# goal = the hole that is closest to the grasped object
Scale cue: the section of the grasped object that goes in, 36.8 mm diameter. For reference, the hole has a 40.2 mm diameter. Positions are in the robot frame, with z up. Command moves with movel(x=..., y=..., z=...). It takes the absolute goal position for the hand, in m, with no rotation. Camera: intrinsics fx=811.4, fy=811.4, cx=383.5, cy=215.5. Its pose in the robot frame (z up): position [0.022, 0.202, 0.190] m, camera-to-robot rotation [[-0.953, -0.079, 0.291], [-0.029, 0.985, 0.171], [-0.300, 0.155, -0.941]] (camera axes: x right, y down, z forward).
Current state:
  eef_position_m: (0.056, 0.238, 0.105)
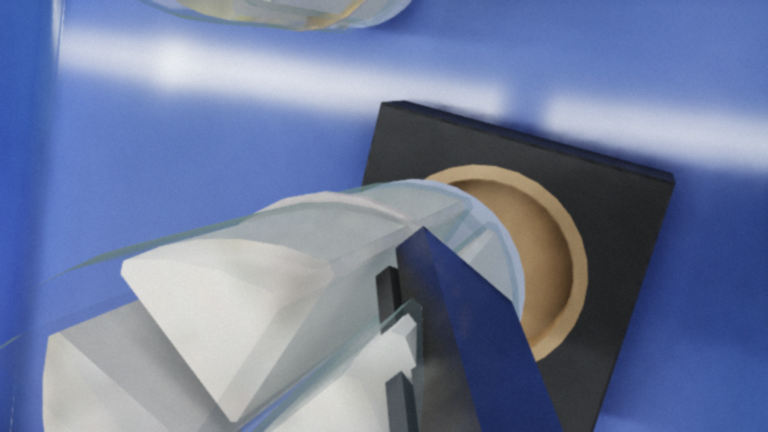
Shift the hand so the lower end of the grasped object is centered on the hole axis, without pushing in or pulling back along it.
movel(x=0.053, y=0.244, z=0.105)
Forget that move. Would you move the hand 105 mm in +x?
movel(x=0.161, y=0.238, z=0.105)
